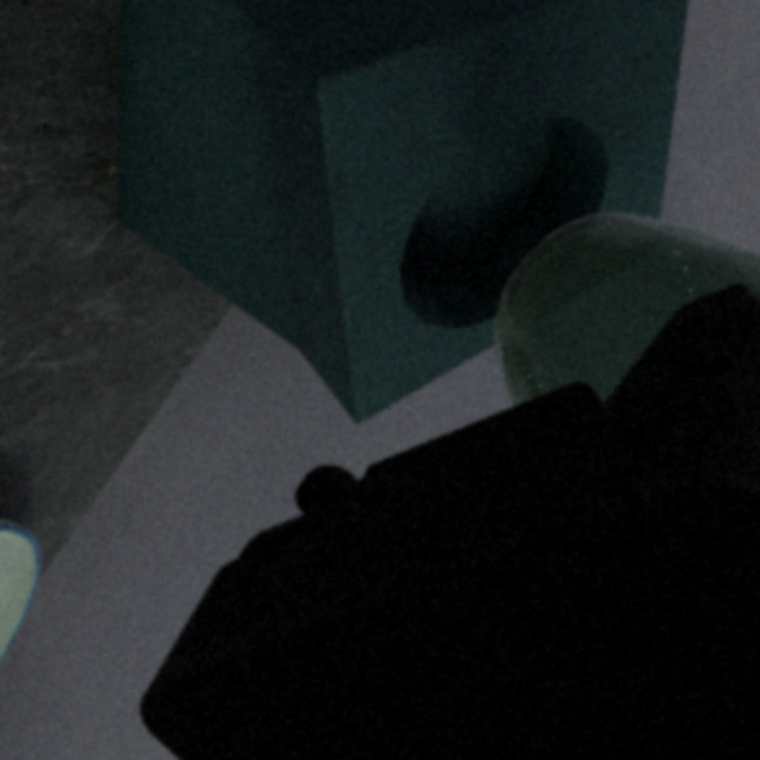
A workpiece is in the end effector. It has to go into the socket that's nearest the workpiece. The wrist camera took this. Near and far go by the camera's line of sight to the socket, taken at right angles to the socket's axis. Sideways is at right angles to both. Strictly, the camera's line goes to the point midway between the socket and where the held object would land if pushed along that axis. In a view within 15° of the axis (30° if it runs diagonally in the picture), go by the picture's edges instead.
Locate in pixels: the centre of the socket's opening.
(512, 224)

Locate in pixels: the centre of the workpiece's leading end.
(595, 313)

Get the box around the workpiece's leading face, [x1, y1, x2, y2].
[492, 211, 688, 414]

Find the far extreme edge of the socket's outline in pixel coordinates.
(561, 270)

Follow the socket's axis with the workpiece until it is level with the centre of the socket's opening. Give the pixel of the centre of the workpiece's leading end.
(527, 248)

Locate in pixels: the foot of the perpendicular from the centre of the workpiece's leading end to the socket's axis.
(583, 290)

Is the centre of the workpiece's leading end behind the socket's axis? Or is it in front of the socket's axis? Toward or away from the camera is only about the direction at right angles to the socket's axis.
behind

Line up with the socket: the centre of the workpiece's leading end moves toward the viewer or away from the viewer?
toward

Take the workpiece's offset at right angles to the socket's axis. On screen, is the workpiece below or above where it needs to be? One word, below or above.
below

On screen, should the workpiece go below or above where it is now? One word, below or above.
above

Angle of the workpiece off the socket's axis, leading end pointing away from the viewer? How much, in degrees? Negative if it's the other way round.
26

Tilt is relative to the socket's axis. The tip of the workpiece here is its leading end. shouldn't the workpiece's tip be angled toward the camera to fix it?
yes
